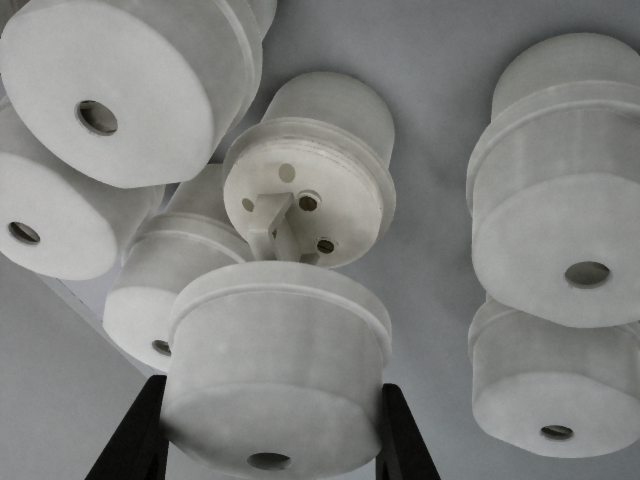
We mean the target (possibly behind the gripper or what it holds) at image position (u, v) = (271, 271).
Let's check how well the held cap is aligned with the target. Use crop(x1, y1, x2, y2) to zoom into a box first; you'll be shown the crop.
crop(110, 150, 430, 470)
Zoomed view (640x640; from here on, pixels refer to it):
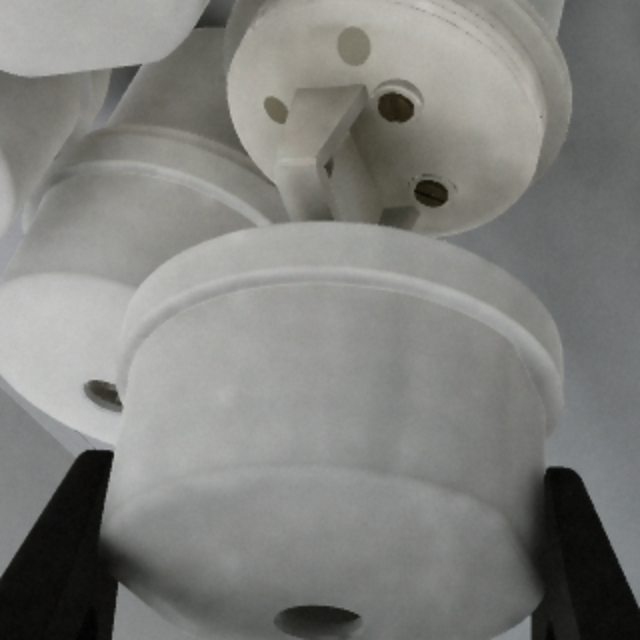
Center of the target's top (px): (323, 243)
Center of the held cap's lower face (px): (343, 357)
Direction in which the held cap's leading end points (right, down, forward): [0.03, -0.75, 0.66]
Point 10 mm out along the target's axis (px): (300, 307)
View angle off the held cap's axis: 57°
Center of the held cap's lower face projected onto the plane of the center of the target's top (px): (373, 265)
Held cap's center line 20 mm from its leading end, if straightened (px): (294, 510)

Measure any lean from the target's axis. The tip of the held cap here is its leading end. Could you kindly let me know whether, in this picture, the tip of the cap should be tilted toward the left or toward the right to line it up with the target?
The tip should be tilted toward the right.

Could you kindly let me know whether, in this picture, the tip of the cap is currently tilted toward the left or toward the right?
The tip is tilted toward the left.

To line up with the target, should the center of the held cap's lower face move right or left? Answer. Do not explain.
Left

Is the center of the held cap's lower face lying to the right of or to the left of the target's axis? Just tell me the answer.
Right

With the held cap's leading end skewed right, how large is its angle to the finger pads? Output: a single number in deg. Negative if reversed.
+1
